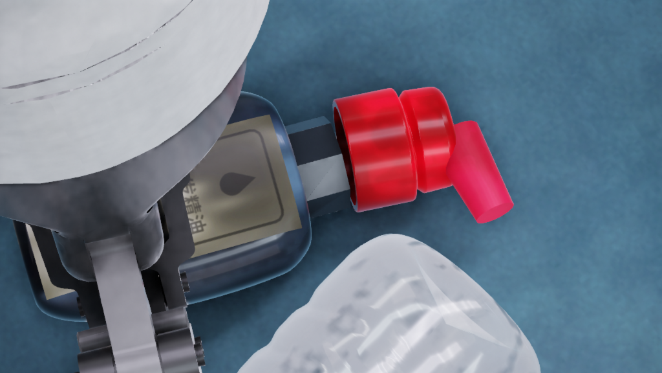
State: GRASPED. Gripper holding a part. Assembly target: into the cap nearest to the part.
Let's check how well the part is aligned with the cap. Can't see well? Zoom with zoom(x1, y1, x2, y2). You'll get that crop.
zoom(190, 20, 430, 260)
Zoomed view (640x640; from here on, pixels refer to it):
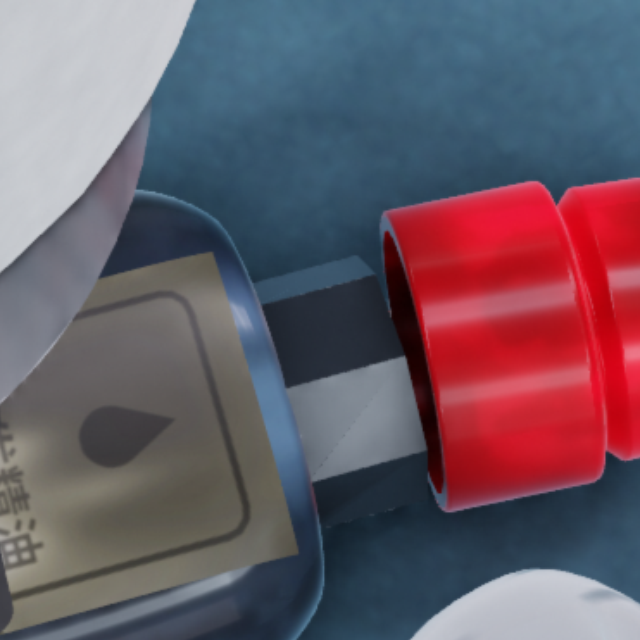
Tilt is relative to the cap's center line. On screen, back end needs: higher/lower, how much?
Higher, 4°
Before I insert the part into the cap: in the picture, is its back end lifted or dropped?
Dropped
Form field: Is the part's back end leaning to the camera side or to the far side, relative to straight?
The back end leans 3° to the camera side.
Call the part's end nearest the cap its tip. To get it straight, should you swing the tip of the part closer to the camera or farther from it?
closer
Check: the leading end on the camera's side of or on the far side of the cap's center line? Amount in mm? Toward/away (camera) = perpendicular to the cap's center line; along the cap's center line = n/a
Far side, 2 mm
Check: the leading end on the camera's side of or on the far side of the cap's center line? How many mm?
Far side, 2 mm
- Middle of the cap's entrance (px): [413, 362]
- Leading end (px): [392, 376]
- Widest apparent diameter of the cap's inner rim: 270 px
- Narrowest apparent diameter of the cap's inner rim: 27 px
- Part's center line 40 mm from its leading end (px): [15, 479]
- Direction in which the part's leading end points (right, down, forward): [0.96, -0.26, 0.13]
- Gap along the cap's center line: 2 mm
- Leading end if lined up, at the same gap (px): [392, 366]
